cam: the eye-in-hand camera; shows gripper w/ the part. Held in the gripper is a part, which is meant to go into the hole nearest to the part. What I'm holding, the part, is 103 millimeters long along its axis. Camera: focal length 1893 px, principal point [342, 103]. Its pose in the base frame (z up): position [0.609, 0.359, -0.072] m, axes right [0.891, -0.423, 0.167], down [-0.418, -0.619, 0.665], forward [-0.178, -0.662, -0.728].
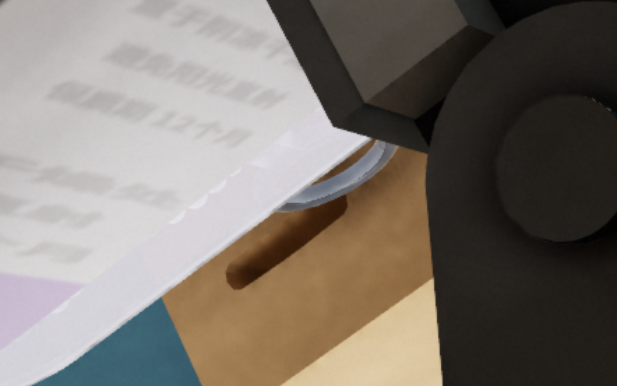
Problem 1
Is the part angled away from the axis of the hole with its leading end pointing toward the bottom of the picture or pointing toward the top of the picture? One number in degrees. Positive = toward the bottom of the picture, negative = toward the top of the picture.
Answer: 1
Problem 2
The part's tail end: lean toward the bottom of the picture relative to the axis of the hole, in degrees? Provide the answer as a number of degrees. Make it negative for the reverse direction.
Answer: -1
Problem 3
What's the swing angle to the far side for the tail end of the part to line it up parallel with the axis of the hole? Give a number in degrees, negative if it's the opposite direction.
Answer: 0
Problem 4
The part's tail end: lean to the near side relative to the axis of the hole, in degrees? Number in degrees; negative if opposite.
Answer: 0
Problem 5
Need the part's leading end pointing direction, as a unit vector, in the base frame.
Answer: [0.24, -0.88, -0.41]
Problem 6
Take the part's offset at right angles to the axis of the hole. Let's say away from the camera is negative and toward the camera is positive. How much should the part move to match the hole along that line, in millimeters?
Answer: -7.6 mm
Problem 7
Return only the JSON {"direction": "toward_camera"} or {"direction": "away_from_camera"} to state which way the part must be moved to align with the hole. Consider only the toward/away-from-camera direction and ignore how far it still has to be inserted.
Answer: {"direction": "away_from_camera"}
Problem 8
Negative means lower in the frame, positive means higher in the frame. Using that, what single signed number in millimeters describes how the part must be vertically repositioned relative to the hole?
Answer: -6.7 mm
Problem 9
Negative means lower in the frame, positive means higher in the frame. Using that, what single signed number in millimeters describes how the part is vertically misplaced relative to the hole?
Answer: +6.7 mm
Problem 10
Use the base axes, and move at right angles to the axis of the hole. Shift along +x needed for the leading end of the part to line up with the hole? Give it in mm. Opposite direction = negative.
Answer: -9.8
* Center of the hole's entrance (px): [285, 239]
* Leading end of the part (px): [367, 173]
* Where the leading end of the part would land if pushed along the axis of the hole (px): [378, 175]
